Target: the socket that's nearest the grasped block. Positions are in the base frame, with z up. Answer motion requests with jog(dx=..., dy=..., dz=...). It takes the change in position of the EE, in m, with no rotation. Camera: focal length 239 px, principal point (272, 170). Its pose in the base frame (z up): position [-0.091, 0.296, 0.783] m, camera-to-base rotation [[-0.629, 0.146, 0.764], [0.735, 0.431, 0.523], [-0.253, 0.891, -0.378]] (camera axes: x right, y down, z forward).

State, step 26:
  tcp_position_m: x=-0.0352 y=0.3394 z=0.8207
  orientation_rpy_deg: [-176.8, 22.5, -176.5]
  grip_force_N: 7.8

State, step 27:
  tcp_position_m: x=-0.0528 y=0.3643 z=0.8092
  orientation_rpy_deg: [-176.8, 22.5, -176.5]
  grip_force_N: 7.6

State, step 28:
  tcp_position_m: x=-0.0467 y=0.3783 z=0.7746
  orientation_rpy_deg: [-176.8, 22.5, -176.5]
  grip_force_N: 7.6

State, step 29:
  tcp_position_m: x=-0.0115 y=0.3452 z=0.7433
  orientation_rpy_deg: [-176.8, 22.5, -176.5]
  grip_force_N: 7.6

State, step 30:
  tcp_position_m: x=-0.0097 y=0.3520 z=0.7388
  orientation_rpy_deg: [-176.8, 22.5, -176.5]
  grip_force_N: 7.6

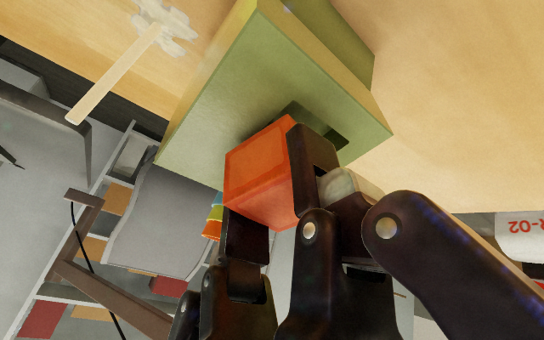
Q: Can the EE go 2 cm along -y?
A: jog(dx=0.0000, dy=-0.0200, dz=0.0000)
